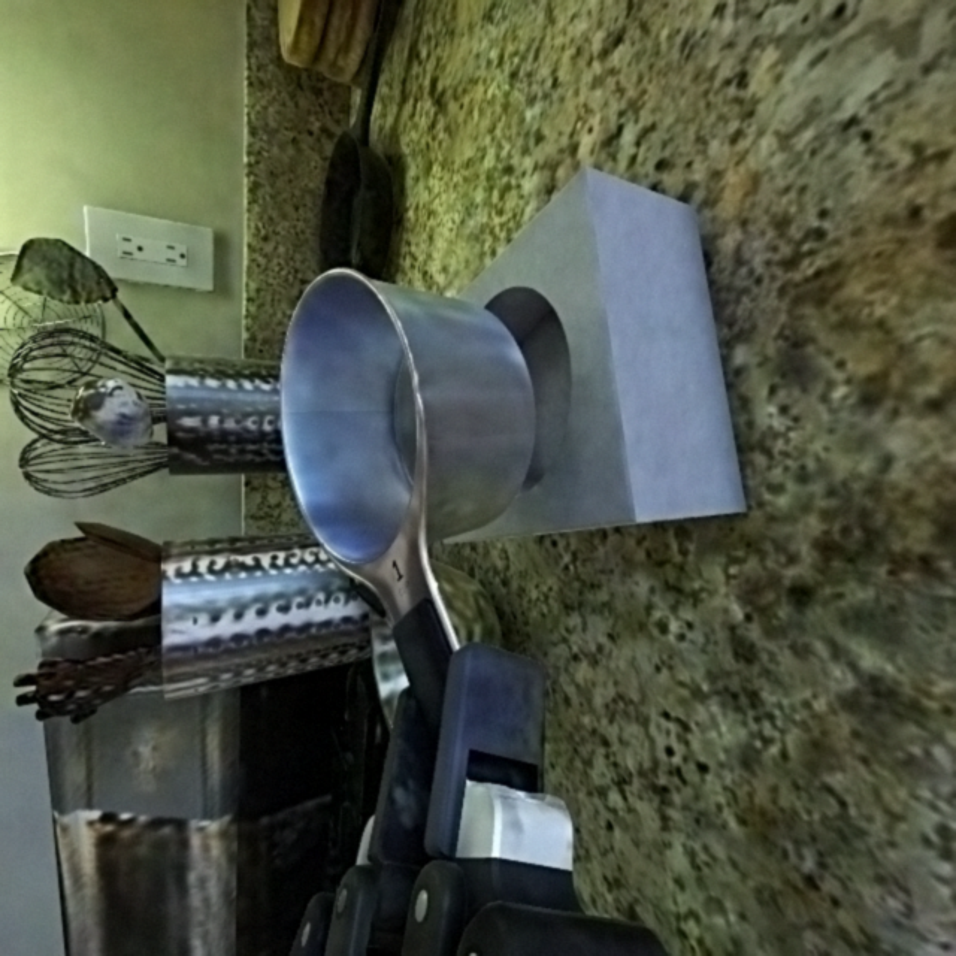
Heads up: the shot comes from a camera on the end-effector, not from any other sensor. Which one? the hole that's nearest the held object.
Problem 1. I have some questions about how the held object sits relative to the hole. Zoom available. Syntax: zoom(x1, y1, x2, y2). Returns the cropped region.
zoom(200, 110, 750, 660)
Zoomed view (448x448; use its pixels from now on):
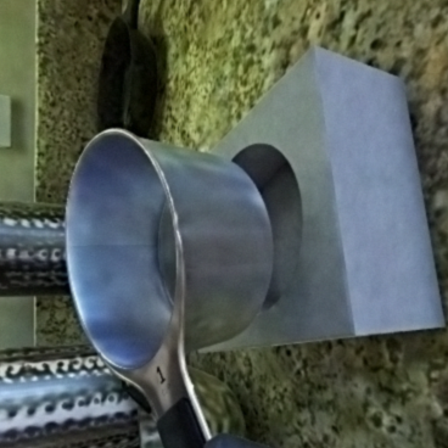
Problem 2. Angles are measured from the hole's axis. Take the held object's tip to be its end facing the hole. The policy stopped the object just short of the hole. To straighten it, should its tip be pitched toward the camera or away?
Its tip should be pitched toward the camera.
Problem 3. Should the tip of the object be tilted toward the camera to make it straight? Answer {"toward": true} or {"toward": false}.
{"toward": true}
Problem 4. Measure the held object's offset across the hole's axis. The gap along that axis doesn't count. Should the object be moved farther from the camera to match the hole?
Yes
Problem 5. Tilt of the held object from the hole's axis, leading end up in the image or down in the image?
Up
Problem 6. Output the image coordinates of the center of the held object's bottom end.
[207, 251]
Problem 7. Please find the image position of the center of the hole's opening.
[246, 232]
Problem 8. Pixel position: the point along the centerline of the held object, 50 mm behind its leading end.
[100, 255]
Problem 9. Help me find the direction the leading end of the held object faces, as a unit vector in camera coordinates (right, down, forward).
[0.74, -0.11, 0.66]
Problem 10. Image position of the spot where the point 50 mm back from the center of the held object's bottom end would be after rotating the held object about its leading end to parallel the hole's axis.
[90, 246]
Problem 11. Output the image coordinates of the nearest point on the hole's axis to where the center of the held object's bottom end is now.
[195, 228]
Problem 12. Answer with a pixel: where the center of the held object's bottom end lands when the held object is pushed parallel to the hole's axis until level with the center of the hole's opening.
[261, 253]
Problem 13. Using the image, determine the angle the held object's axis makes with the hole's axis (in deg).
12°
